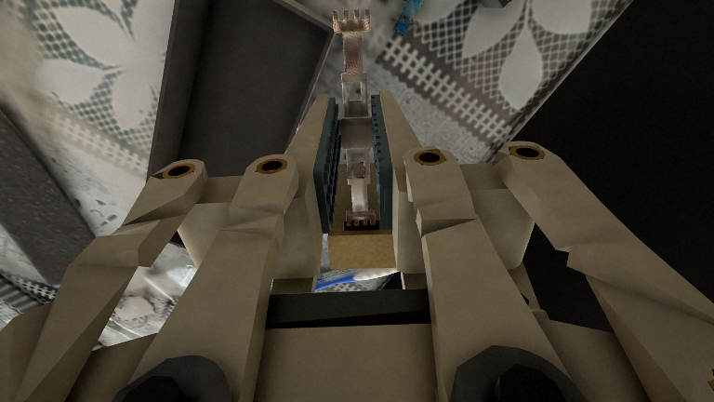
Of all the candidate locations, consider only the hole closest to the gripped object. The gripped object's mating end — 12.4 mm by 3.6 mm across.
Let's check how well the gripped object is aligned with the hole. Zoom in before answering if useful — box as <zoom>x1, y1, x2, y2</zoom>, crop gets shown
<zoom>270, 140, 410, 280</zoom>
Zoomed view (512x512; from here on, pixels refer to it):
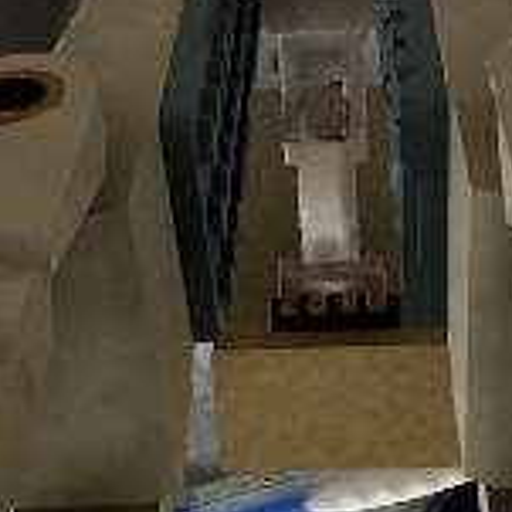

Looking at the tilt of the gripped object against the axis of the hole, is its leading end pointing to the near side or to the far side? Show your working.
Leading end at [333, 307]
30 mm back along its center line: [322, 72]
If it were straight, that would be at [326, 83]
The difference has a component of 12.7 px to the far side
At about 3.83 px/mm, that's 12.7 / 3.83 = 3.3 mm
Its rear end leans asin(3.3 / 30) = 6° that way, so its leading end points to the near side
Answer: near side

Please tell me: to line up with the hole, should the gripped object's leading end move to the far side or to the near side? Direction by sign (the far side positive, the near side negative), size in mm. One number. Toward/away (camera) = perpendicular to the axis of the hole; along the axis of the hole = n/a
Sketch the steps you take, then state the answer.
Leading end at [333, 307], hole at [334, 312]
Gap along the axis ≈ 0.9 mm
Pushed straight in, it lands at [333, 313]
Its miss has a component of 0.7 px to the near side
Scale that way ≈ 4.85 px/mm
Offset = 0.7 / 4.85 = 0.1 mm
Answer: 0.1

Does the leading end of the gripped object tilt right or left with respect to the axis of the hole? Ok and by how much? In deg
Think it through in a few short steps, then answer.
Leading end at [333, 307]
30 mm back along its center line: [322, 72]
If it were straight, that would be at [326, 83]
The difference has a component of 3.3 px left
At about 9.12 px/mm, that's 3.3 / 9.12 = 0.4 mm
Its rear end leans asin(0.4 / 30) = 1° that way, so its leading end points right
Answer: right, 1 degree

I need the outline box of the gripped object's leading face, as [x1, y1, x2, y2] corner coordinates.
[282, 299, 384, 317]

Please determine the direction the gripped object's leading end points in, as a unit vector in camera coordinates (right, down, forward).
[0.04, 0.90, 0.43]

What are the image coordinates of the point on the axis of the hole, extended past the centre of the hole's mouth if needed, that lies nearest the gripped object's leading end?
[334, 307]
